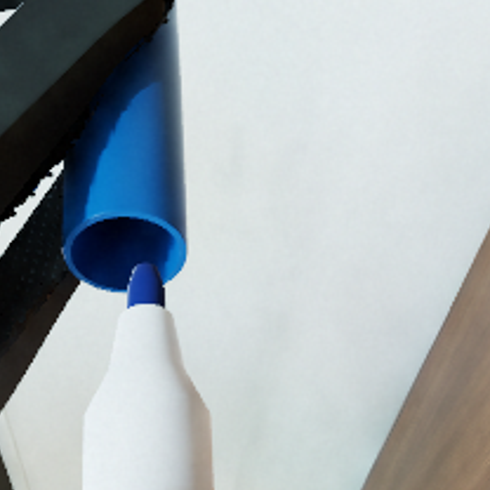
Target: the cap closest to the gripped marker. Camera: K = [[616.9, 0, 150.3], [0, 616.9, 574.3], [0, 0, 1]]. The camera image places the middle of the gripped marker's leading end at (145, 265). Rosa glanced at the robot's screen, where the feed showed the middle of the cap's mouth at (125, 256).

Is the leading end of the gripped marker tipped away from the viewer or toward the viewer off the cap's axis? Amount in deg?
Away, 1.4°

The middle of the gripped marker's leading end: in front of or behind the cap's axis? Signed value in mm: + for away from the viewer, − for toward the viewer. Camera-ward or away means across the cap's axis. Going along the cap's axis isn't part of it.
-9.6

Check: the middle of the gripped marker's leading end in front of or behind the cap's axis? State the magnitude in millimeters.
In front, 9.6 mm

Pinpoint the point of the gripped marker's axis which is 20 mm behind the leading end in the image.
(147, 443)

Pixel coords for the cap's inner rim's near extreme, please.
(124, 216)

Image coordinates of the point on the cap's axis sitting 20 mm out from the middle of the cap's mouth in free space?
(127, 410)

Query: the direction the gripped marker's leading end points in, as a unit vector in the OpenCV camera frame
[-0.01, -0.98, 0.17]

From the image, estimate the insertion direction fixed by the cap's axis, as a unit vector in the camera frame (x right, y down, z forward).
[-0.02, -0.99, 0.15]

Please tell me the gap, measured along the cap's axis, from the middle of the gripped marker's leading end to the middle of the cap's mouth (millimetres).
8.0 mm

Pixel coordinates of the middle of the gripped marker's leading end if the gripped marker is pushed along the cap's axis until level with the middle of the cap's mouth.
(144, 197)

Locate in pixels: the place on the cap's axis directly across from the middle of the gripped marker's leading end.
(126, 316)

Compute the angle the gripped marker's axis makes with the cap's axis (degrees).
1.4°
